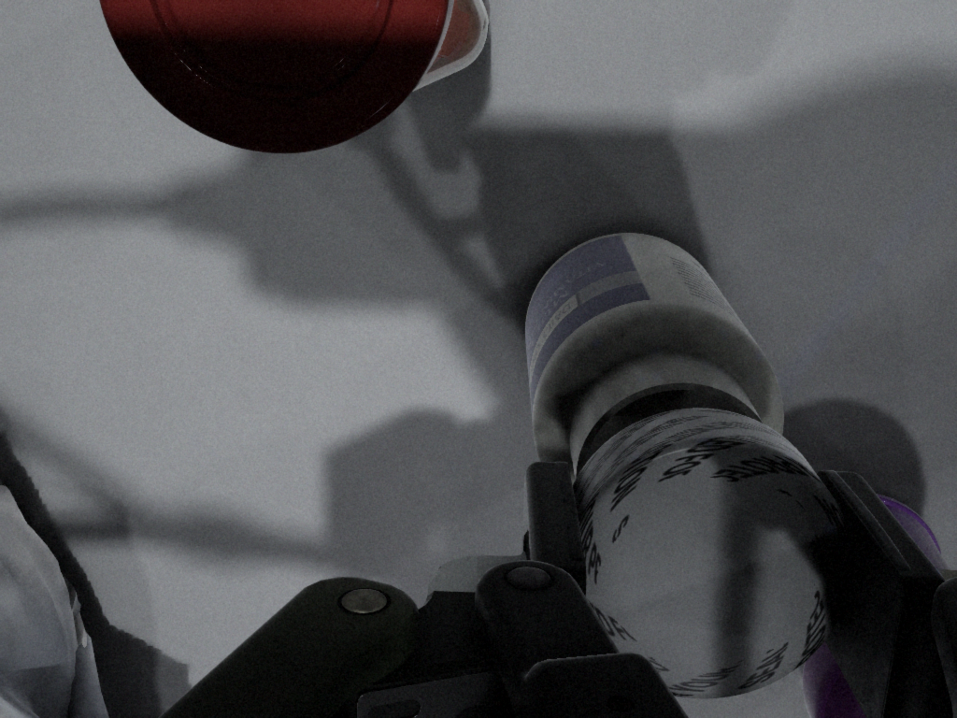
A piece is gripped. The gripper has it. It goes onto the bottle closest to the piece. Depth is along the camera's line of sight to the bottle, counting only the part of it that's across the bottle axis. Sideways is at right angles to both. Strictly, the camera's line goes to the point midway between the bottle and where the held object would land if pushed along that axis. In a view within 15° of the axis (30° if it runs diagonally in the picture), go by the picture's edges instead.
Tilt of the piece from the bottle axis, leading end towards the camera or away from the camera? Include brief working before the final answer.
If it were straight, the piece would be seen about 30° from end-on
It's seen about 26° from end-on
Its back end leans 30 - 26 = 4° towards the camera, so its leading end points away from the camera
Final answer: away
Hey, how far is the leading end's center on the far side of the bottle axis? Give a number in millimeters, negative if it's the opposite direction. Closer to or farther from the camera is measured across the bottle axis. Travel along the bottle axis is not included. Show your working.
Leading end at [690, 527], bottle at [676, 476]
Gap along the axis ≈ 17.0 mm
Pushed straight on, it lands at [673, 478]
Its miss has a component of 0.8 px away from the camera
Scale that way ≈ 5.38 px/mm
Offset = 0.8 / 5.38 = 0.1 mm
Final answer: 0.1
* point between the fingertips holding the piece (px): [685, 520]
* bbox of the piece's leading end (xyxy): [562, 405, 819, 641]
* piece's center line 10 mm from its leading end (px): [702, 555]
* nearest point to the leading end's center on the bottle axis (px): [693, 525]
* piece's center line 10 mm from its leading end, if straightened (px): [702, 560]
